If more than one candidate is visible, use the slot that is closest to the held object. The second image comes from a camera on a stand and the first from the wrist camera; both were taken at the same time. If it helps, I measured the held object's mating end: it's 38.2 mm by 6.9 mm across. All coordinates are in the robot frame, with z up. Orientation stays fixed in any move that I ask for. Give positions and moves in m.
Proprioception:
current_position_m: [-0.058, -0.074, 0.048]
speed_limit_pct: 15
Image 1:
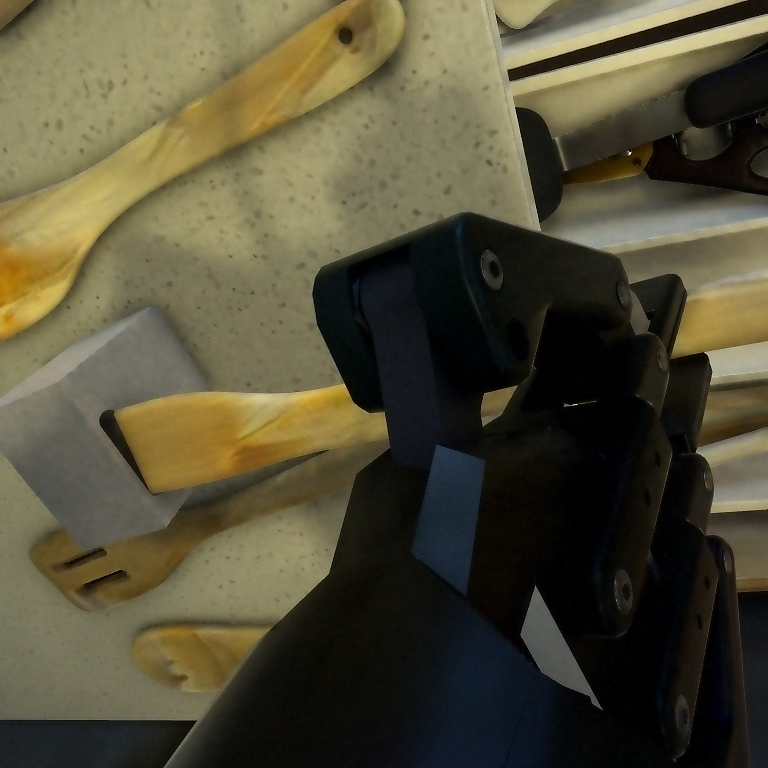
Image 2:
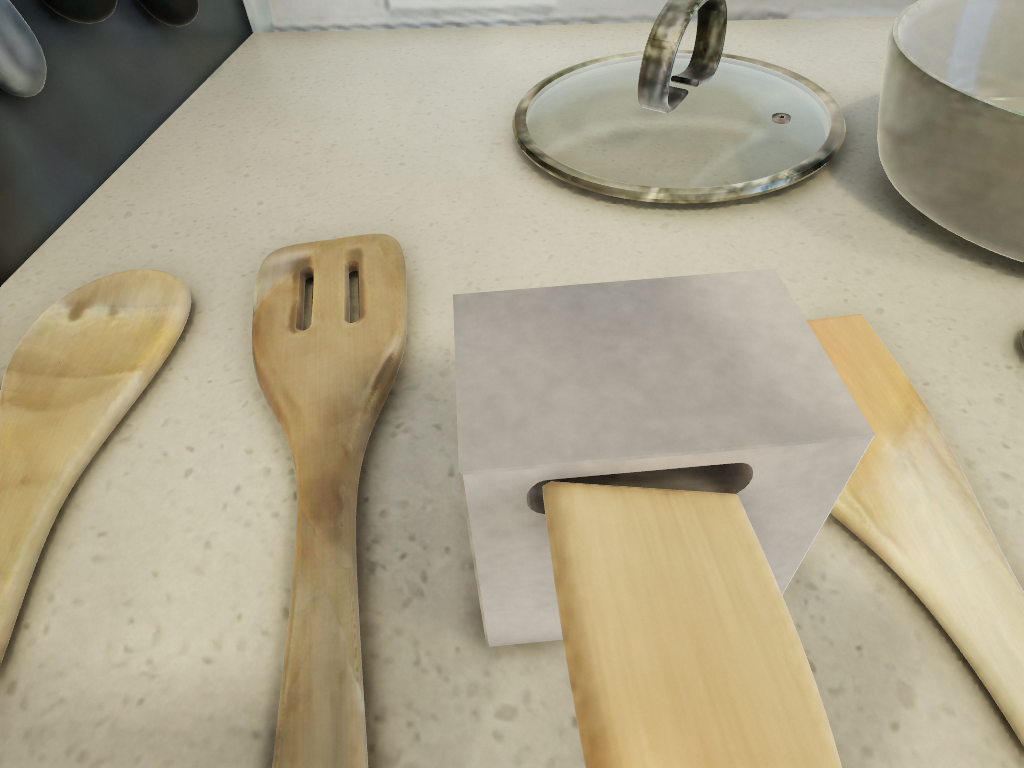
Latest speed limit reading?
15%
